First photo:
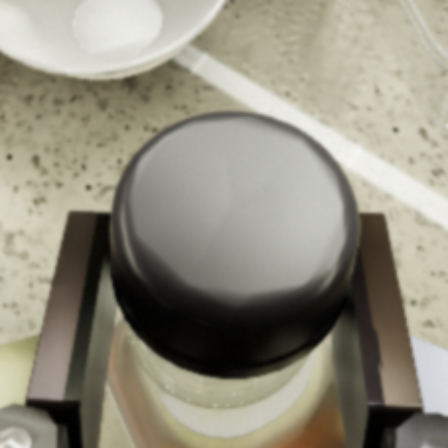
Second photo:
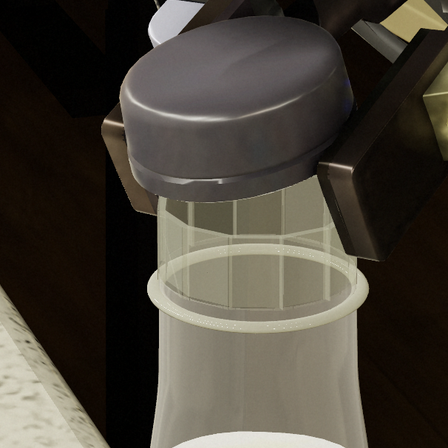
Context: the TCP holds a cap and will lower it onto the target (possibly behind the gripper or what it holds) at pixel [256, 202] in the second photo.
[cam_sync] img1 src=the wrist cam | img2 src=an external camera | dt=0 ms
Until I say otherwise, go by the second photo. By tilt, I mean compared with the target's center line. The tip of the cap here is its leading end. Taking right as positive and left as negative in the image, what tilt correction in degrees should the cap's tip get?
-11°

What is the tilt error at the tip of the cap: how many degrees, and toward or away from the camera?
7° away from the camera

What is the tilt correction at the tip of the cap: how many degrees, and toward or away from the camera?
7° toward the camera

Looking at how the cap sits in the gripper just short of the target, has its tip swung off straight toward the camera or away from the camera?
Its tip has swung 7° away from the camera.

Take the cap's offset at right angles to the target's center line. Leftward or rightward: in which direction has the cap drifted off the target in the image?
Leftward

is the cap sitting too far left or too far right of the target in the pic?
too far left

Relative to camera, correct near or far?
Near

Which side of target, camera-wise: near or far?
Far.
